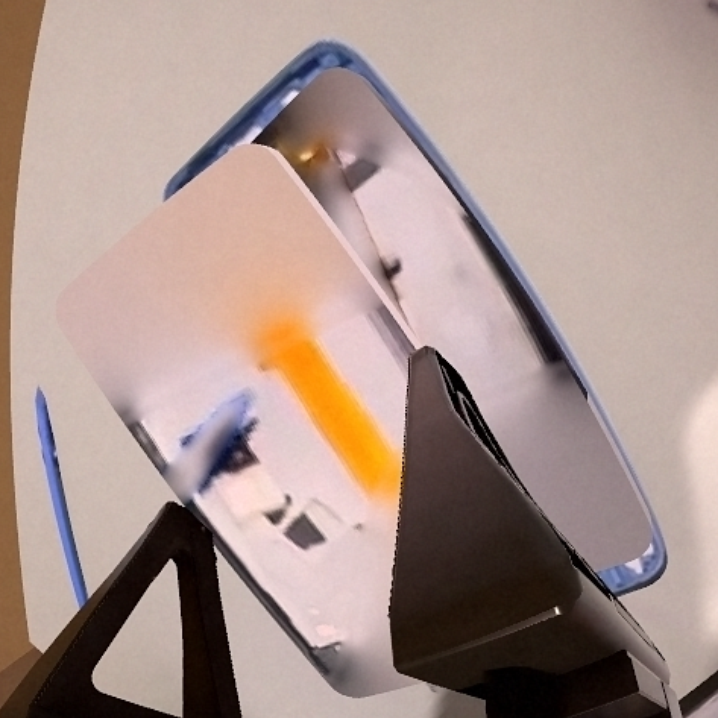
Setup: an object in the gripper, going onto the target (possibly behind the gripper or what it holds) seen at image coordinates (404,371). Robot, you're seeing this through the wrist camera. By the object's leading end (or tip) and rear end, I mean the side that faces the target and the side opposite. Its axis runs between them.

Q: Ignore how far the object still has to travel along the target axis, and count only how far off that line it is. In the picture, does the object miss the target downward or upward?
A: It misses downward in the picture.

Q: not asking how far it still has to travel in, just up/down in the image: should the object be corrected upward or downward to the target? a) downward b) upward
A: b

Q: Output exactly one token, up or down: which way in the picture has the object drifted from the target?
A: down

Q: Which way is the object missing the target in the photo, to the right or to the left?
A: It's missing it to the left.

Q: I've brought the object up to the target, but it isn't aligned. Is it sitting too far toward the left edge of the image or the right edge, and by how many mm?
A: The left edge, 18 mm

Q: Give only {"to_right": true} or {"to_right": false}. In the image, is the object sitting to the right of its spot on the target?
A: {"to_right": false}

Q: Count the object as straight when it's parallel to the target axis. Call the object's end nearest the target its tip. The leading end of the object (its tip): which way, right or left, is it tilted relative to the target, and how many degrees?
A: Left, 9°

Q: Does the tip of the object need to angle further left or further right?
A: Further right

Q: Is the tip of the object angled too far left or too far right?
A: Too far left
